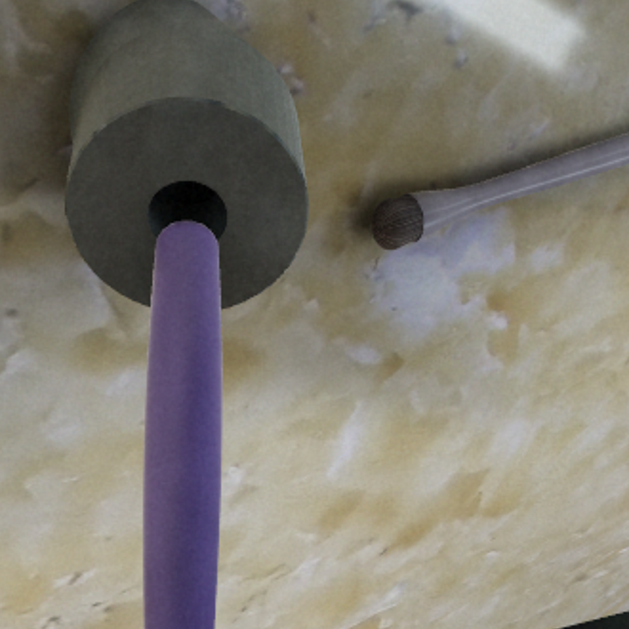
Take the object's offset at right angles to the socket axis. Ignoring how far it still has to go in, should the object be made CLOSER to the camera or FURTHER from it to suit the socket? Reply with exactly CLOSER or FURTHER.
FURTHER
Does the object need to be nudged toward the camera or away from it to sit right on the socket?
Away from it
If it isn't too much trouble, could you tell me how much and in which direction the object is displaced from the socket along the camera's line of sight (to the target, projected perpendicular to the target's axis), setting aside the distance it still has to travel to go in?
4.5 mm toward the camera
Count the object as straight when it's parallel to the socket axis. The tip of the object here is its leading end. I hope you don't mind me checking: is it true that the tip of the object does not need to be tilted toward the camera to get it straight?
Yes
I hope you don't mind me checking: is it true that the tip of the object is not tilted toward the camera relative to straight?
No
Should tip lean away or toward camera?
away
